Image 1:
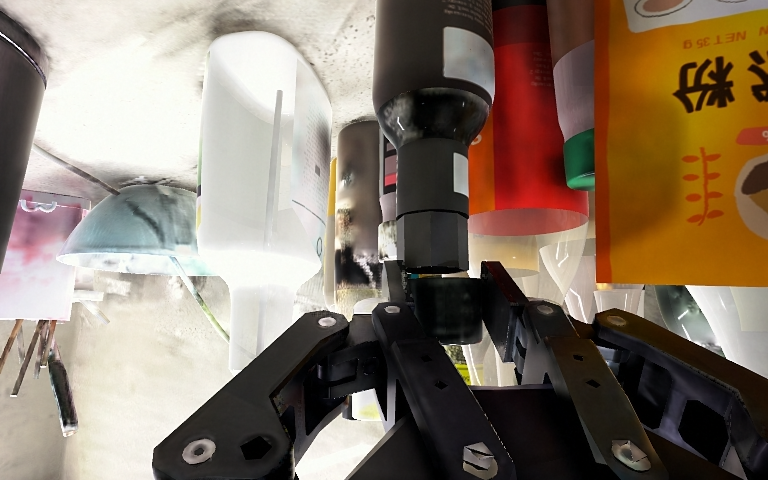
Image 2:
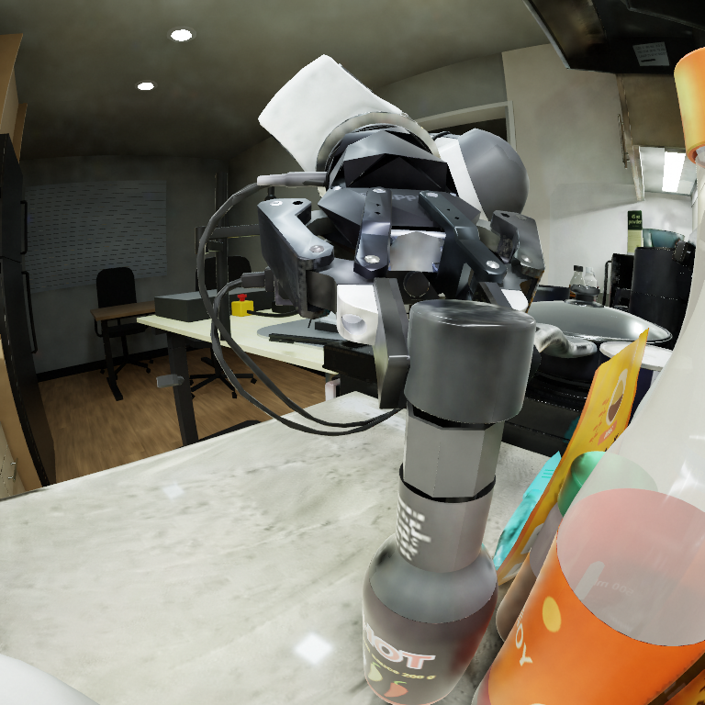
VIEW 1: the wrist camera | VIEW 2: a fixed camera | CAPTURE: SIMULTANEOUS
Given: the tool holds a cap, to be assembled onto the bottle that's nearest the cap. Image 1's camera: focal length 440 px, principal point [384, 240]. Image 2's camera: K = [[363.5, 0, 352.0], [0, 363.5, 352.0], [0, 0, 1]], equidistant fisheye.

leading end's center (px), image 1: [438, 279]
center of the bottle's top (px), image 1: [432, 270]
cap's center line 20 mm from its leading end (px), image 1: [440, 330]
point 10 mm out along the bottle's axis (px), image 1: [432, 295]
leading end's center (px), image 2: [462, 395]
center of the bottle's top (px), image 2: [454, 408]
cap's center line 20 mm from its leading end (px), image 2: [472, 325]
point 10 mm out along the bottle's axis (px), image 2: [458, 374]
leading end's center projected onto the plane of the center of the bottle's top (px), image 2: [461, 407]
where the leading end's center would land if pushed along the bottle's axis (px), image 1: [438, 270]
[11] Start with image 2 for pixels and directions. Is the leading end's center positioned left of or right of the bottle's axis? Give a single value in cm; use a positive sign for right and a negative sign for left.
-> 0.19
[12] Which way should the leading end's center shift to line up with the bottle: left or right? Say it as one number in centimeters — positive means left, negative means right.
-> 0.19
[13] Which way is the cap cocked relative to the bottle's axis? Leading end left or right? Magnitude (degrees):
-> left, 3°
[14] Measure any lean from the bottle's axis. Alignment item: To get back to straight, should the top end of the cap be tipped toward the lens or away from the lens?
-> The top end should be tipped 3° away from the lens.
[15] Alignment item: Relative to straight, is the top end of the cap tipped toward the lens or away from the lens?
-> The top end is tipped 3° toward the lens.
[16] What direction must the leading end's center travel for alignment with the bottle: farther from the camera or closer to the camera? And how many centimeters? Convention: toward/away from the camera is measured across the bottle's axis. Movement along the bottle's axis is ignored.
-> closer, 0.16 cm
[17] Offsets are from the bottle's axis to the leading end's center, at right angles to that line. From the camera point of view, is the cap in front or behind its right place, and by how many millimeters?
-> Behind, 1.6 mm
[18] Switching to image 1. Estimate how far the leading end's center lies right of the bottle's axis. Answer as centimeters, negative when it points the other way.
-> 0.24
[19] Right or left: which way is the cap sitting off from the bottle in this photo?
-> right
